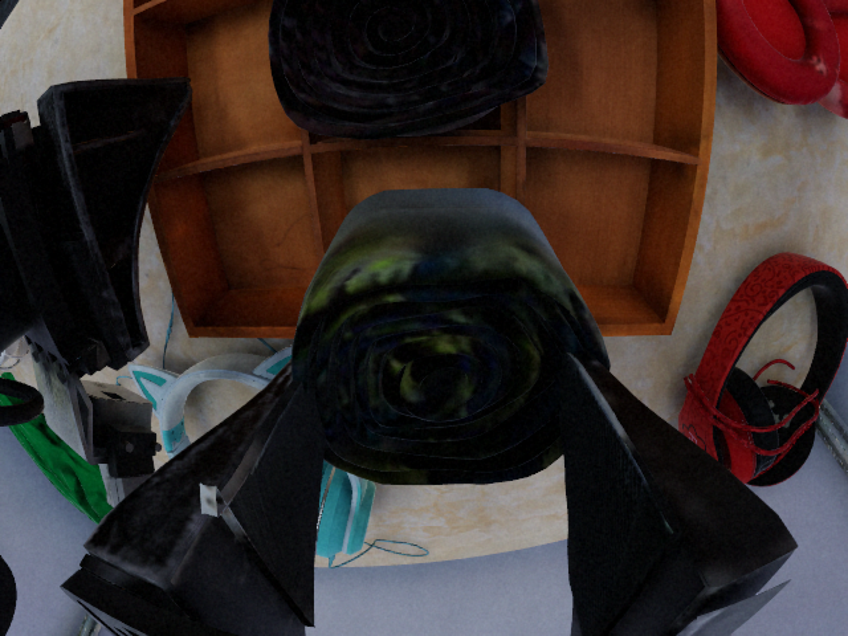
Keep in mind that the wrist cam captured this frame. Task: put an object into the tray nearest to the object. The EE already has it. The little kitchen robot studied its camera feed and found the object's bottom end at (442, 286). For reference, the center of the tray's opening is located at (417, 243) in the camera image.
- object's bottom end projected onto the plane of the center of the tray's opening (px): (442, 268)
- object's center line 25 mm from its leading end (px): (443, 324)
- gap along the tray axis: 17.1 mm
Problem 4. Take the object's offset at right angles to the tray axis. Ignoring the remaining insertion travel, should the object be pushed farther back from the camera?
No.
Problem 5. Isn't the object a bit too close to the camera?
No
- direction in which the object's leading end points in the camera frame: [0.03, -0.58, 0.81]
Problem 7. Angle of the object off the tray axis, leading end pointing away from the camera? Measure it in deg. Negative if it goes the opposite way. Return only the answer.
-4.7
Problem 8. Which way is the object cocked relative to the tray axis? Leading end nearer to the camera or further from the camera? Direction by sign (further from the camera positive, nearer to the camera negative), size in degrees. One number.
-4.7
